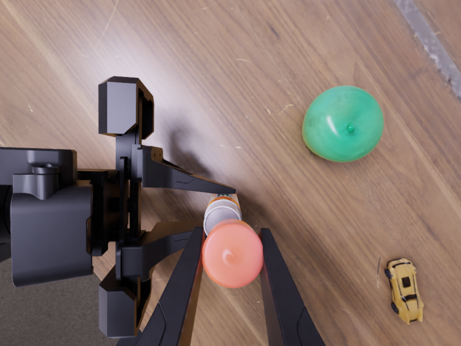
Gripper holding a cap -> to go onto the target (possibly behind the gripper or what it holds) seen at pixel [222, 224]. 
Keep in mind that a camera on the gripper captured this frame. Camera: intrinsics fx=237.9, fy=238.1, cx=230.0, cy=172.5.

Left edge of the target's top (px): (203, 225)
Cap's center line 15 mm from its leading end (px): (232, 251)
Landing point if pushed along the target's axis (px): (231, 229)
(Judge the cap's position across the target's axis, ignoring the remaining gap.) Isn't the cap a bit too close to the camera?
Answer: No
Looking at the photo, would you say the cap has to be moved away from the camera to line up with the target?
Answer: No
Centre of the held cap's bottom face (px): (232, 245)
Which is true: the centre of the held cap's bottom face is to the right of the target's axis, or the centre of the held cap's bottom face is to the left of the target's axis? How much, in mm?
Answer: Right, 5 mm
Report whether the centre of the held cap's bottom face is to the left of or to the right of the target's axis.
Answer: Right
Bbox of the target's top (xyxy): [203, 206, 241, 243]
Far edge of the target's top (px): (222, 243)
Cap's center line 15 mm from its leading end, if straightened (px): (232, 257)
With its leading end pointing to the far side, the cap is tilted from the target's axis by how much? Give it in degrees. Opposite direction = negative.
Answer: 11
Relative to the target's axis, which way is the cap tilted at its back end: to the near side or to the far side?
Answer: Near side
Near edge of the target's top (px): (222, 205)
